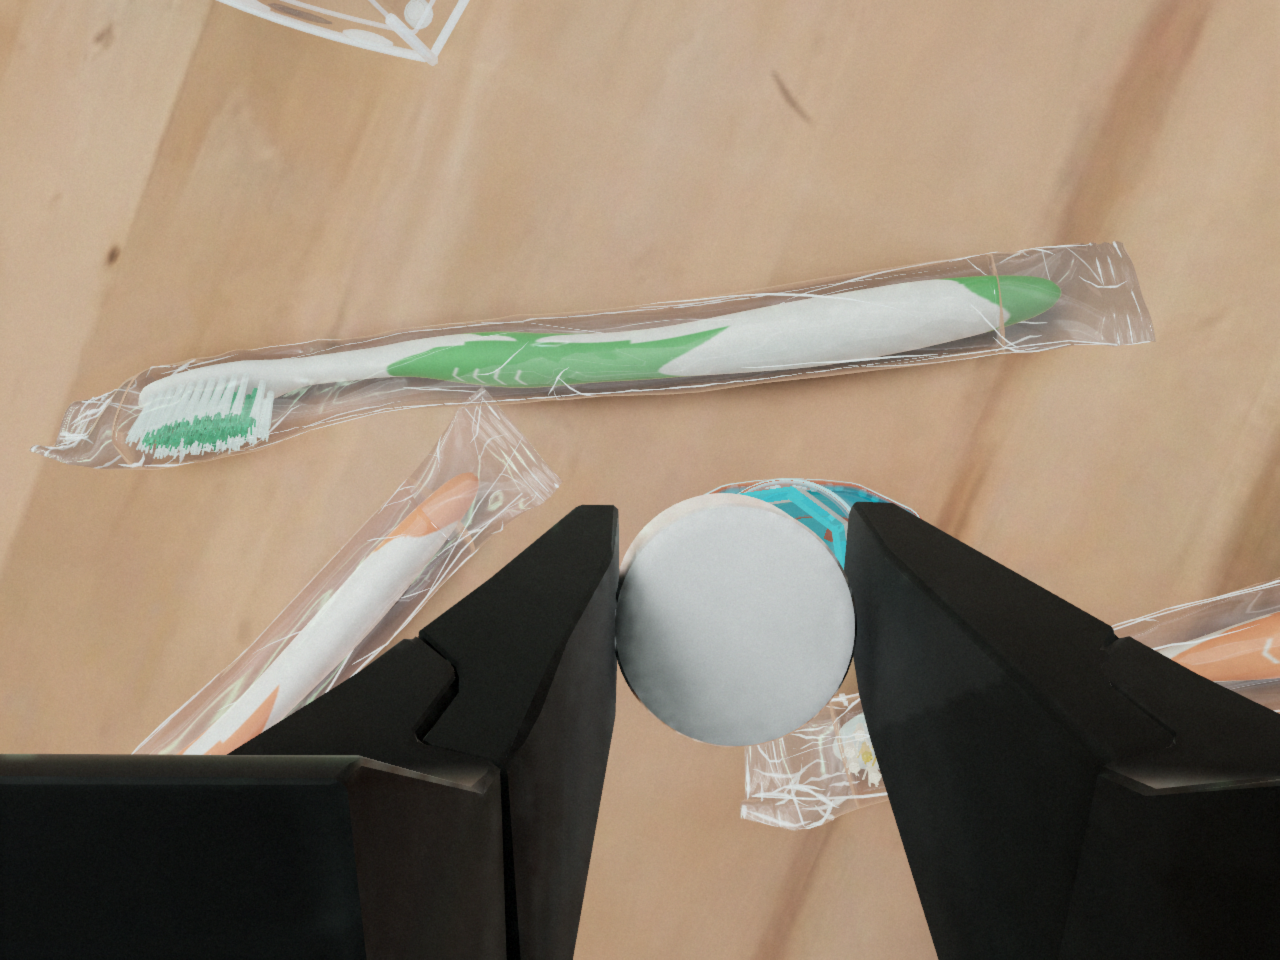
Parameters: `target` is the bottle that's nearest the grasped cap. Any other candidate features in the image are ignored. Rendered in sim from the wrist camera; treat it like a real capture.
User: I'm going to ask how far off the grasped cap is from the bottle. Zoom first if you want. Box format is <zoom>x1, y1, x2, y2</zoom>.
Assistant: <zoom>570, 460, 1010, 900</zoom>
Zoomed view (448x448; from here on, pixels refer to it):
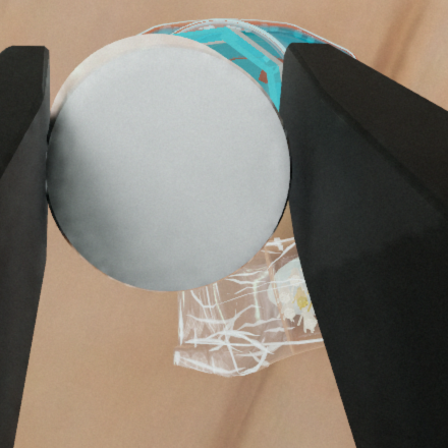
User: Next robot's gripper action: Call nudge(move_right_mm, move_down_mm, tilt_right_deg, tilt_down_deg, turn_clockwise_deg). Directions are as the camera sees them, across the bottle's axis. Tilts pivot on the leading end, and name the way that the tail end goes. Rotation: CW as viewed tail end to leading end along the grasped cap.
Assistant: nudge(4.6, -3.6, -12, -2, 0)
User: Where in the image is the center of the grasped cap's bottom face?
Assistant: [155, 144]
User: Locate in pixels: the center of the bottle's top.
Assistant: [205, 107]
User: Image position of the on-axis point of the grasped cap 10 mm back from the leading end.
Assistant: [161, 157]
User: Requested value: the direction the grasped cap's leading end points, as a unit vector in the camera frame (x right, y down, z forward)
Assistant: [0.02, -0.01, 1.00]
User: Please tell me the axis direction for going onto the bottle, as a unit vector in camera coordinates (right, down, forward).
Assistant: [0.23, 0.03, 0.97]
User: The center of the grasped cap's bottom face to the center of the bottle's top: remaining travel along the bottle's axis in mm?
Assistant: Unclear from nearly end-on: probably 2 to 15 mm. A side view would settle it.
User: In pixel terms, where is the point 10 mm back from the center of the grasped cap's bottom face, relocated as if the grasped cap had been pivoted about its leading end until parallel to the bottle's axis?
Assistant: [139, 152]
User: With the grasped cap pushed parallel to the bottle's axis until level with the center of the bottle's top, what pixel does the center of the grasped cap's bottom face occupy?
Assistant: [163, 139]
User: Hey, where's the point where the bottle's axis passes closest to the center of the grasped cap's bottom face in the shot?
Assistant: [200, 110]
